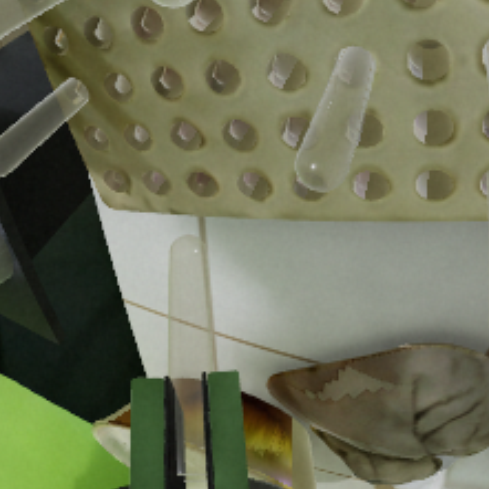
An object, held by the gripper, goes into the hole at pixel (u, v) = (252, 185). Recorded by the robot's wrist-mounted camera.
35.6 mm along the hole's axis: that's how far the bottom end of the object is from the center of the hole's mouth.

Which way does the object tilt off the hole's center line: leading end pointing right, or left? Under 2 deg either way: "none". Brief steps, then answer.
Leading end at (187, 238)
50 mm back along its center line: (190, 394)
If it were straight, that would be at (102, 371)
The difference has a component of 86.9 px right
At about 4.07 px/mm, that's 86.9 / 4.07 = 21.4 mm
Its rear end leans asin(21.4 / 50) = 25° that way, so its leading end points left
Answer: Left

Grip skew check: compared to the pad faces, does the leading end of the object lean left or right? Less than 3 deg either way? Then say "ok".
ok

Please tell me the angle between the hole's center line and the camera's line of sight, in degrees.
45 deg

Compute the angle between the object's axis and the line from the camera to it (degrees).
52 deg

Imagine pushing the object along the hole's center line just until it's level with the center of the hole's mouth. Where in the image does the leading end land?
(230, 168)
